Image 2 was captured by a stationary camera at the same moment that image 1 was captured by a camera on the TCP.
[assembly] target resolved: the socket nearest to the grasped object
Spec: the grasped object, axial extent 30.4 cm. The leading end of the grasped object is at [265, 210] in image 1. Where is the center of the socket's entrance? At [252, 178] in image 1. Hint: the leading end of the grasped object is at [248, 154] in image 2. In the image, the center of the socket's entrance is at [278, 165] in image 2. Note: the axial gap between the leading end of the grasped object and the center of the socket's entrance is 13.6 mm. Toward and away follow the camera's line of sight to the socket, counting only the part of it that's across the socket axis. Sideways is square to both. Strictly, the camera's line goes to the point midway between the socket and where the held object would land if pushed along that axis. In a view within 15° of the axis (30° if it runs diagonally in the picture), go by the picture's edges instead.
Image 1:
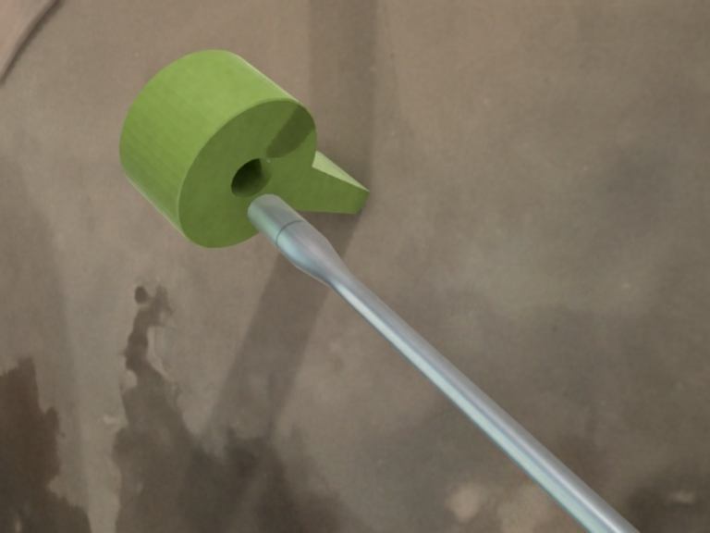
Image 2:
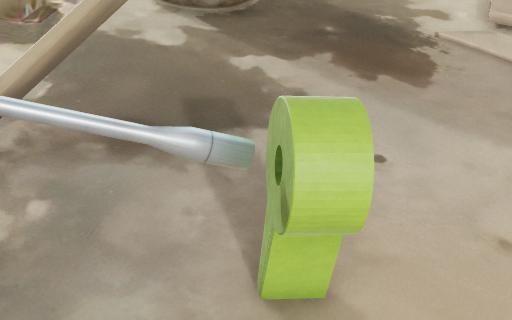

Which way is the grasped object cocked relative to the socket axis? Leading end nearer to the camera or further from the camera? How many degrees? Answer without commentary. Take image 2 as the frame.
further, 14 degrees

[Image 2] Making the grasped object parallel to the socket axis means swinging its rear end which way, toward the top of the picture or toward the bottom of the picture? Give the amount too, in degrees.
down, 9 degrees

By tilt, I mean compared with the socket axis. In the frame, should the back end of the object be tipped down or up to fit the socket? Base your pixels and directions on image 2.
down

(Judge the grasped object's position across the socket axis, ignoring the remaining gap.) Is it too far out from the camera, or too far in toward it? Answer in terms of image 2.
Too far out from the camera, 2.9 mm.

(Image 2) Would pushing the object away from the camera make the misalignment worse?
Yes
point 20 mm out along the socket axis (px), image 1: [288, 209]
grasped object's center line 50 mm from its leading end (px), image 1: [346, 283]
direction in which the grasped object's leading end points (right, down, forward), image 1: [-0.58, -0.50, 0.65]
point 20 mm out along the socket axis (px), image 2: [235, 165]
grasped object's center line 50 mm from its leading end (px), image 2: [144, 136]
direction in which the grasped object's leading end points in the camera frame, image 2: [0.90, 0.15, 0.40]
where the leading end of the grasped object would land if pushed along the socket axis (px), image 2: [277, 155]
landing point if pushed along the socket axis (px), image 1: [242, 189]

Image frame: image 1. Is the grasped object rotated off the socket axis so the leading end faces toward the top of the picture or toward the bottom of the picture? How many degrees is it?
0 degrees
